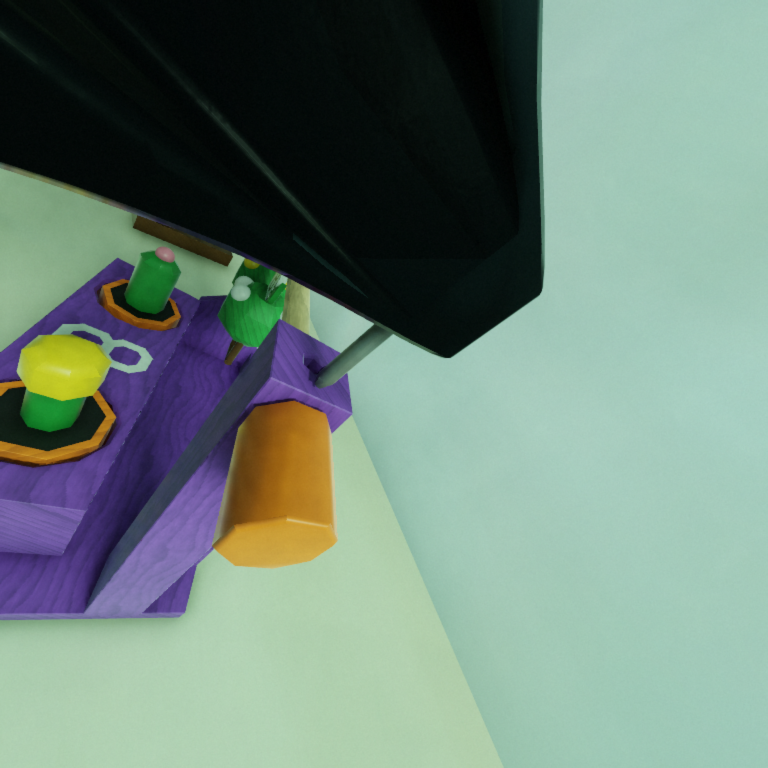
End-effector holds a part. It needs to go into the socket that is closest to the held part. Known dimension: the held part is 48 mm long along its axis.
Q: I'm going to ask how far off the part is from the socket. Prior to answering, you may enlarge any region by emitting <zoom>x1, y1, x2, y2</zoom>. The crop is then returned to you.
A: <zoom>250, 290, 410, 450</zoom>
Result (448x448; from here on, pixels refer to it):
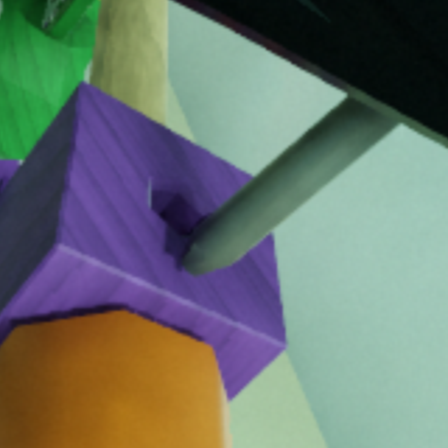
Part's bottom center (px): (188, 267)
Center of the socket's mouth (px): (182, 208)
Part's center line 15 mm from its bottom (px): (318, 157)
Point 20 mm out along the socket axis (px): (320, 48)
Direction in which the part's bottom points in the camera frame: [-0.75, 0.57, 0.34]

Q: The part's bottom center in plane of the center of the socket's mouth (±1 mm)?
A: Yes
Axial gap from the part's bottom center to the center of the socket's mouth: 0.6 mm
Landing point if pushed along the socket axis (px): (184, 271)
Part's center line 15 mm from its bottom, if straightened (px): (299, 146)

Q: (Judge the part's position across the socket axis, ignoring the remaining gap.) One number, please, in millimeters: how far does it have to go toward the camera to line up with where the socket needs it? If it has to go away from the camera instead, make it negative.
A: -7.6 mm

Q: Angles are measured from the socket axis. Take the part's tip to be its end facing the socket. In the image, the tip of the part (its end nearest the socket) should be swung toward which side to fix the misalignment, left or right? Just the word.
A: right

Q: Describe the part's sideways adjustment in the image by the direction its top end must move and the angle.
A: Left, 7°

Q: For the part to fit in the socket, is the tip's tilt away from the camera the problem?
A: No

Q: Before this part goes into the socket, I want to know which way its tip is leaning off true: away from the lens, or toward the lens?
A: Toward the lens
